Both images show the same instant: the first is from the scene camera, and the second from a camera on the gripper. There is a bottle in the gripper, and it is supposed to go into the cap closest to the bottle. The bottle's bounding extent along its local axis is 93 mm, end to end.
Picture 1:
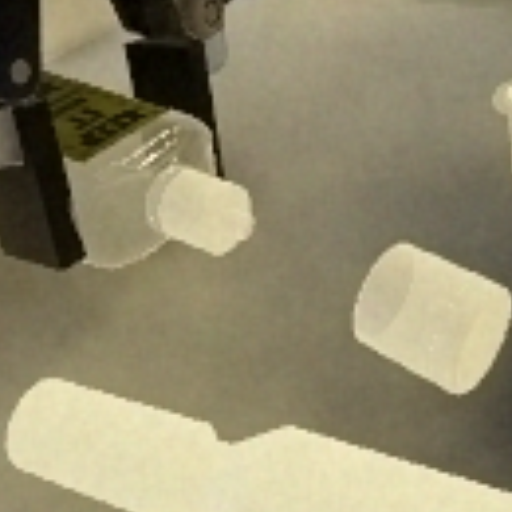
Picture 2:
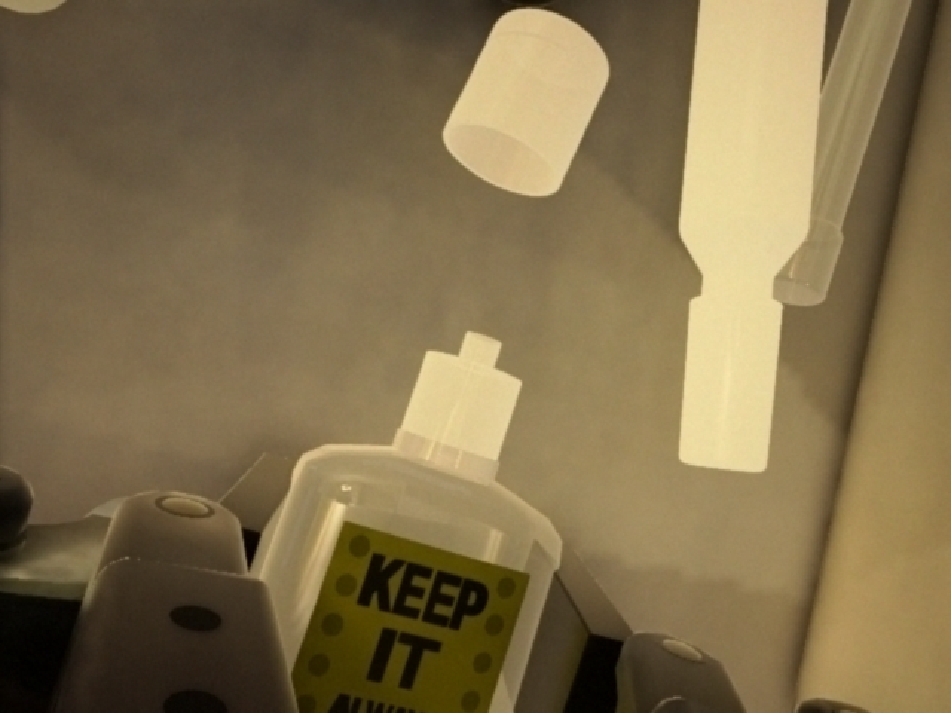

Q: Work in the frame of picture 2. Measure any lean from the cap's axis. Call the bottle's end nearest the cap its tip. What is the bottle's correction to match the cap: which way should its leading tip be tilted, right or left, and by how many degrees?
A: Right, 6 degrees
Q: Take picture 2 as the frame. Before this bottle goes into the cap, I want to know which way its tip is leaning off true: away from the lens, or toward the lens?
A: Toward the lens
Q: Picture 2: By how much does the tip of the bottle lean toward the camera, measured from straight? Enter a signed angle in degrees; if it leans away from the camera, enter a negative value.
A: 2°
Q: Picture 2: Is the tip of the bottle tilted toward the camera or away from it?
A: toward
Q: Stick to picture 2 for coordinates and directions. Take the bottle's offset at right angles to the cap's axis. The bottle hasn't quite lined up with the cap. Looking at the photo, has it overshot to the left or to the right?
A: It has overshot to the right.
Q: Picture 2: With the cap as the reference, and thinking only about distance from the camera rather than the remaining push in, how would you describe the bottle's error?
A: Closer to the camera than the target
